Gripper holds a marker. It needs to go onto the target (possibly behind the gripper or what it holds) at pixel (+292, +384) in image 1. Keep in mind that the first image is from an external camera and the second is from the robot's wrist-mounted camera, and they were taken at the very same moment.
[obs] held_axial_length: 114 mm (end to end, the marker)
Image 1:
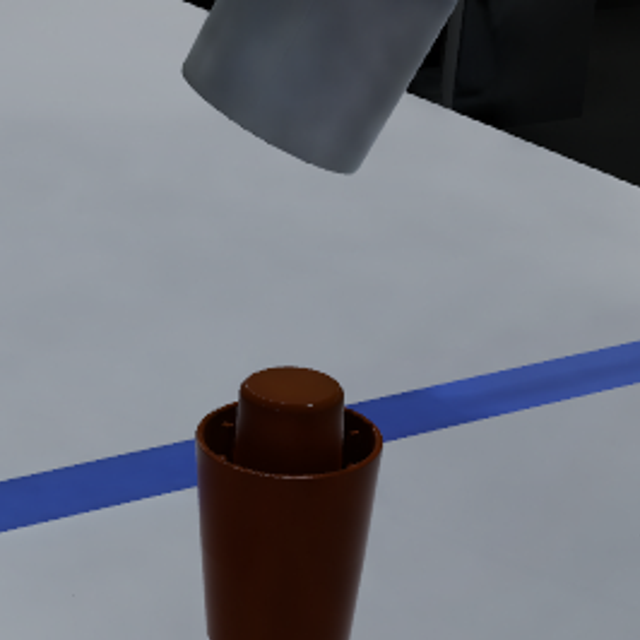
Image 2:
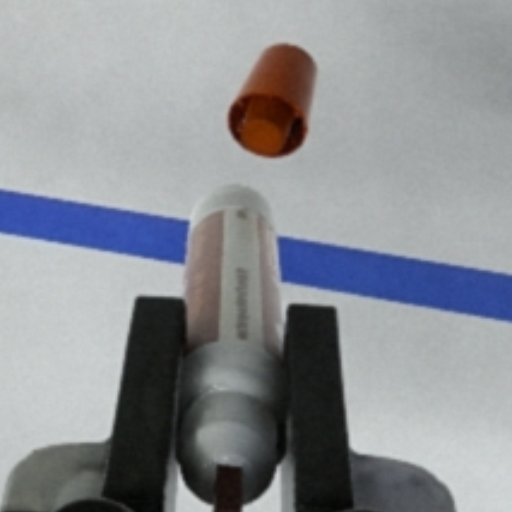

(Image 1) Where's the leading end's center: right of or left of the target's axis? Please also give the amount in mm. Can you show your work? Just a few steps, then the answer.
Leading end at (269, 121), target at (292, 384)
Gap along the axis ≈ 25.2 mm
Pushed straight on, it lands at (258, 389)
Its miss has a component of 33.7 px left
Scale that way ≈ 10.58 px/mm
Offset = 33.7 / 10.58 = 3.2 mm
So: 3.2 mm left
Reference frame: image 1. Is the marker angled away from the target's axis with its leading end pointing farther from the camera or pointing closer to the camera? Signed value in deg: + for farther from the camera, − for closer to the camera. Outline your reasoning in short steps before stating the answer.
If it were straight, the marker would be seen about 75° from end-on
It's seen about 79° from end-on
Its rear end leans 79 - 75 = 4° farther from the camera, so its leading end points closer to the camera
So: -4
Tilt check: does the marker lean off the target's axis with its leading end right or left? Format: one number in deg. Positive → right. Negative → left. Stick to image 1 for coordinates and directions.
-27
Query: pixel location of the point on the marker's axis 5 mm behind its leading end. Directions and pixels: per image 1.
(298, 68)
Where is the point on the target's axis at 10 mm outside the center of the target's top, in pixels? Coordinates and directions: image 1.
(297, 284)
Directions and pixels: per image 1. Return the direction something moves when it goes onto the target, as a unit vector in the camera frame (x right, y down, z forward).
[-0.02, 0.86, 0.51]
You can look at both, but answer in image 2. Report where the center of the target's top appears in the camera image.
(261, 139)
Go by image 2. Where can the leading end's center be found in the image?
(232, 224)
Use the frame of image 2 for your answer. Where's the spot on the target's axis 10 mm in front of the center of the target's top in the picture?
(251, 167)
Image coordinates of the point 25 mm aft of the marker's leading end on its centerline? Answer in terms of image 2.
(232, 264)
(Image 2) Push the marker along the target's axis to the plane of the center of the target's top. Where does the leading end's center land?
(259, 151)
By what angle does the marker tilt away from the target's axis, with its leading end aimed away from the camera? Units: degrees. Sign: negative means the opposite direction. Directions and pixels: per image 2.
27
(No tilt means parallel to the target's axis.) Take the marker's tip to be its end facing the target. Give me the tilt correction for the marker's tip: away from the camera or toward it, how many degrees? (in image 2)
Toward the camera, 27°
